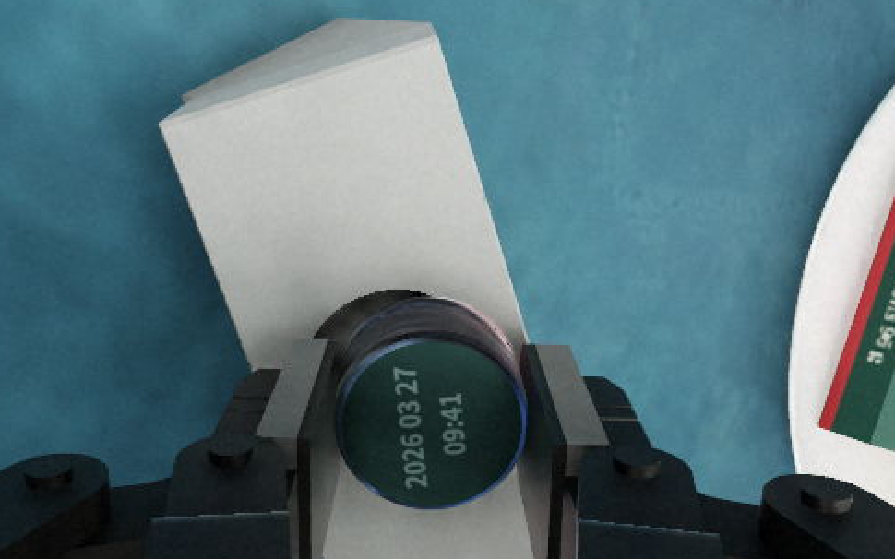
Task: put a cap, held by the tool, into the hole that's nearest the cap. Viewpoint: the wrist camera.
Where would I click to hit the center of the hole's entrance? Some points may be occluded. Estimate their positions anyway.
(397, 379)

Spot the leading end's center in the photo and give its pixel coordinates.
(428, 381)

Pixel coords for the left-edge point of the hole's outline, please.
(303, 383)

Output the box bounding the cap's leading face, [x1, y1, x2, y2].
[338, 295, 518, 463]

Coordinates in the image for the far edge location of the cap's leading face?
(431, 463)

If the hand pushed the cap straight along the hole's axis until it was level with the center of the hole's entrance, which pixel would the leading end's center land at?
(428, 378)

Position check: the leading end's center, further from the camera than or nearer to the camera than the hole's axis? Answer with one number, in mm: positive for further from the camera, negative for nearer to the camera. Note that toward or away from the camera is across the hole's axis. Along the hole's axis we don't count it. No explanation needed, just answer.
0.0

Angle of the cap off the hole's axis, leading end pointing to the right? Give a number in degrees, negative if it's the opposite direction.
0
